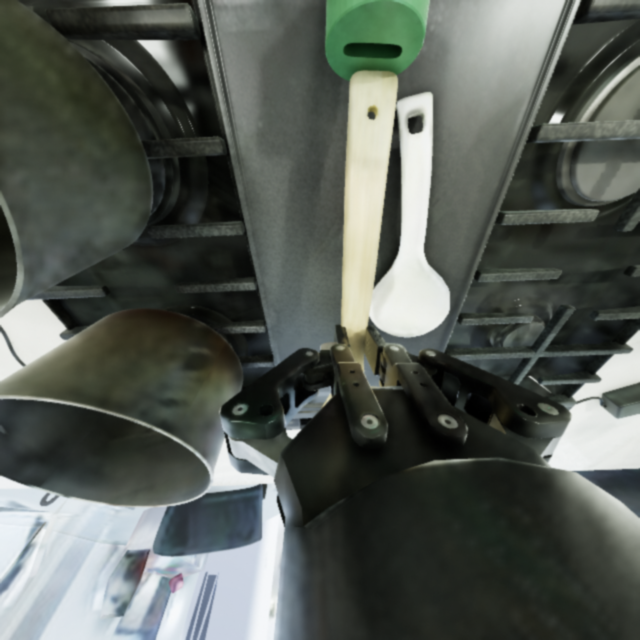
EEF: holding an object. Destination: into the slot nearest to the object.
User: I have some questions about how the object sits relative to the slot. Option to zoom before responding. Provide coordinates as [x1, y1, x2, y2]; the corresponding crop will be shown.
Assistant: [250, 30, 540, 320]
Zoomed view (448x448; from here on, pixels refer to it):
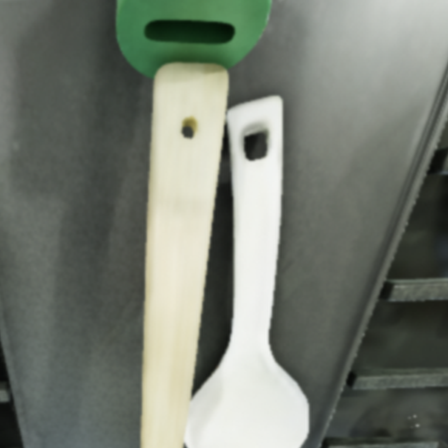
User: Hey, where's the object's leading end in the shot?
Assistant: (192, 68)
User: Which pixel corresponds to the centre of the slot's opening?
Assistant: (189, 32)
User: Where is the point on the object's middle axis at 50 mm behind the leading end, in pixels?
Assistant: (180, 233)
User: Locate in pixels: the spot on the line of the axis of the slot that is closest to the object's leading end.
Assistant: (189, 39)
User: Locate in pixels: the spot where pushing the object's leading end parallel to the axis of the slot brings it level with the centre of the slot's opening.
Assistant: (192, 62)
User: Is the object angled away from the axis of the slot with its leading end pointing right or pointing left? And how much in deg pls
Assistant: left, 1 deg
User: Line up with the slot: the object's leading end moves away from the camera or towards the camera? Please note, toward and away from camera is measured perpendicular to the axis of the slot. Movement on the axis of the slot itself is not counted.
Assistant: towards
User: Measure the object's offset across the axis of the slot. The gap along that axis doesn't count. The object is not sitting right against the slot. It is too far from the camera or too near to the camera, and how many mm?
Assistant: Too far from the camera, by 13 mm.
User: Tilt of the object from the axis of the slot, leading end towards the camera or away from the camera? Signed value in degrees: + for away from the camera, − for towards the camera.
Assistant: 1
